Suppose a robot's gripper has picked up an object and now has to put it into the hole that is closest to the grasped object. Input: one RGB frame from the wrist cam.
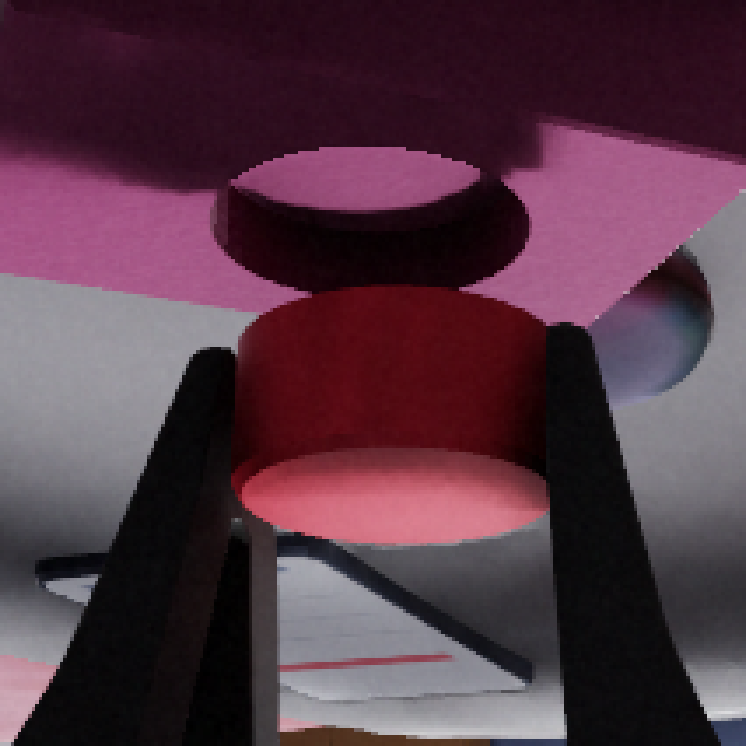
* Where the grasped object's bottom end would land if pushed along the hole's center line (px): (401, 205)
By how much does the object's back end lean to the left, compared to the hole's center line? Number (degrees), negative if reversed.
-0.5
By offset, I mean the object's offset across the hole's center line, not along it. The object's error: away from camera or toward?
Toward the camera.
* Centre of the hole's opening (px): (370, 230)
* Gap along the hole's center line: 15.9 mm
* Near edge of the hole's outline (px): (370, 145)
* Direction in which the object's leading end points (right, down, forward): [0.00, -0.93, 0.36]
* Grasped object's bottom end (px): (398, 356)
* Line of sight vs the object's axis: 66.6°
